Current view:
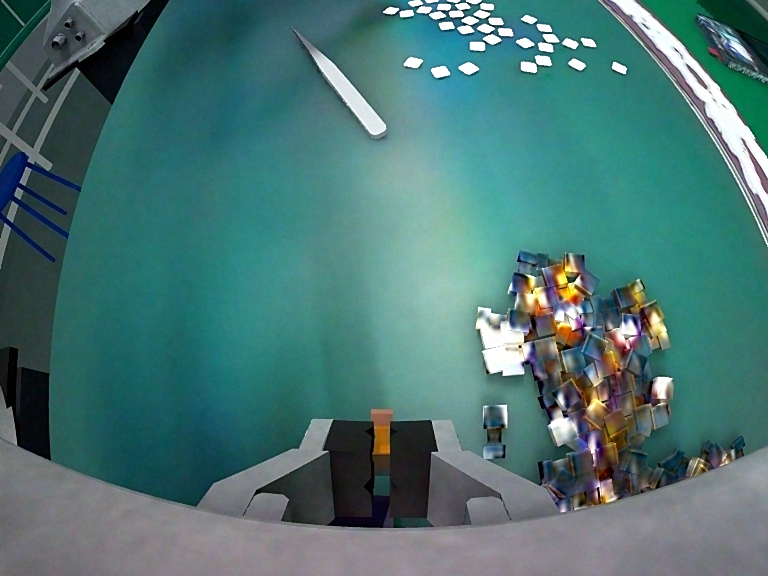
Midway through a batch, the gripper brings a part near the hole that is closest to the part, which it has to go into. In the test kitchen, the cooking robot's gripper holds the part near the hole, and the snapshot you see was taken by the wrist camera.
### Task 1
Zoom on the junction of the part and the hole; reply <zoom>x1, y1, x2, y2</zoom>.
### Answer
<zoom>260, 356, 480, 576</zoom>
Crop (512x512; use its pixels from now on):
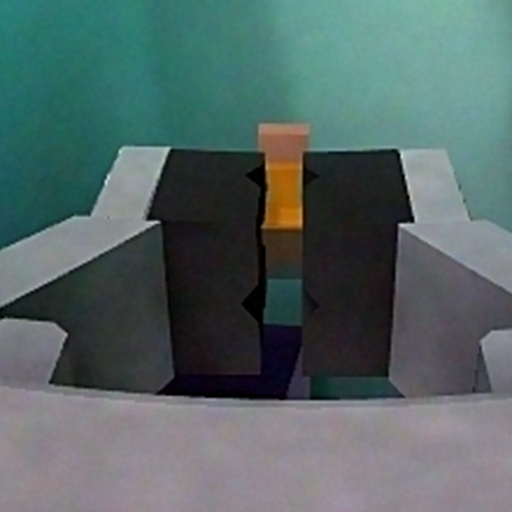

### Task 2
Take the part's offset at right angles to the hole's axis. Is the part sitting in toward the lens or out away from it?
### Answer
out

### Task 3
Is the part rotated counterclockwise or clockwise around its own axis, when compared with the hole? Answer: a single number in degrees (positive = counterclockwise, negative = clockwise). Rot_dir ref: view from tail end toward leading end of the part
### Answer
8

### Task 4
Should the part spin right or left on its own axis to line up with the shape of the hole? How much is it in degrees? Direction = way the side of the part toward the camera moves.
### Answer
left, 8 degrees

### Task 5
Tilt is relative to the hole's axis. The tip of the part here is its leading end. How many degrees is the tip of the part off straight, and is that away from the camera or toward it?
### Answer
12°, away from the camera

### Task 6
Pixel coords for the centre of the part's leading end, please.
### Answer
(284, 267)

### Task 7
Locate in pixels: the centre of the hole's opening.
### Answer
(225, 401)

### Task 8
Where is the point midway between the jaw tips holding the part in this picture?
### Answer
(285, 202)

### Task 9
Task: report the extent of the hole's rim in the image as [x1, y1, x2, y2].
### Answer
[194, 387, 255, 416]

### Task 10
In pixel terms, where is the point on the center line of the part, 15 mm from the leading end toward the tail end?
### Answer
(283, 151)

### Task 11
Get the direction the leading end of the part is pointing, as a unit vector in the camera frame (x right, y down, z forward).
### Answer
[0.01, 0.98, 0.18]

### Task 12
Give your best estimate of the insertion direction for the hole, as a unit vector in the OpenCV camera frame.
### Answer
[0.02, 1.00, -0.04]

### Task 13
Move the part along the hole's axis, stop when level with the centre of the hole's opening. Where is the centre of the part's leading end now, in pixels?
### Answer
(287, 388)
